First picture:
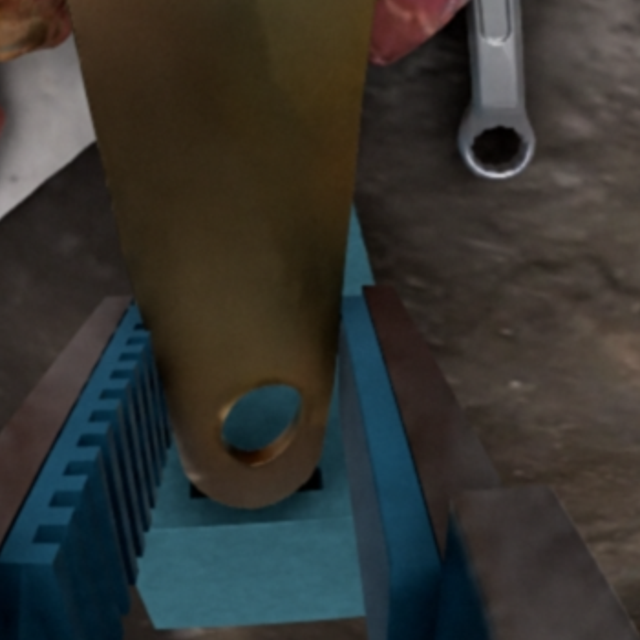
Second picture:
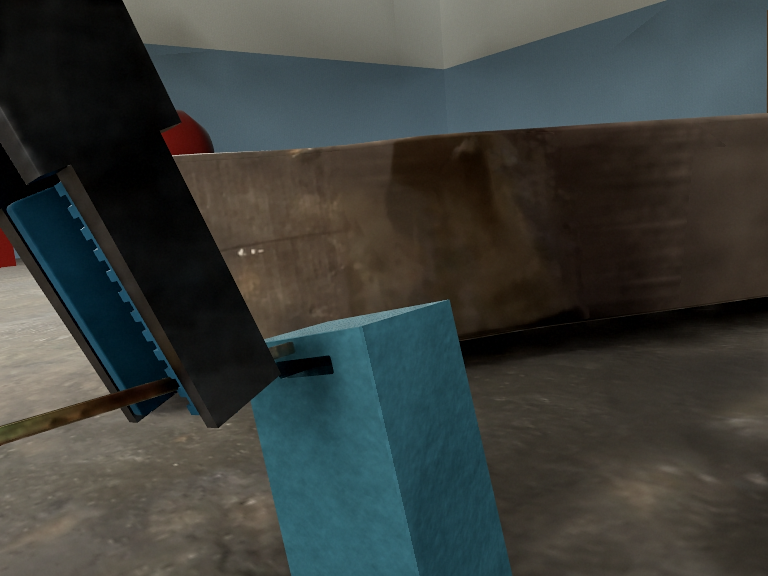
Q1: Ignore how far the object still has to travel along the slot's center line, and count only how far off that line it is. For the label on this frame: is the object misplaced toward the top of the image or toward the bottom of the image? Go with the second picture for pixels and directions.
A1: Top
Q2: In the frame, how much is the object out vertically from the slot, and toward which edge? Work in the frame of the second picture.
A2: 5.3 mm, toward the top edge
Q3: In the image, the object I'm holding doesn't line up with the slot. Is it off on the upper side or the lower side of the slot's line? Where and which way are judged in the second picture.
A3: upper
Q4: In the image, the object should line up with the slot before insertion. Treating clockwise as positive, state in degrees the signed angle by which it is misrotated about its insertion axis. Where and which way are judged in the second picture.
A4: -6°
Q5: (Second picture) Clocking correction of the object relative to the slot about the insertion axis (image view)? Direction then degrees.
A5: CW 6 deg
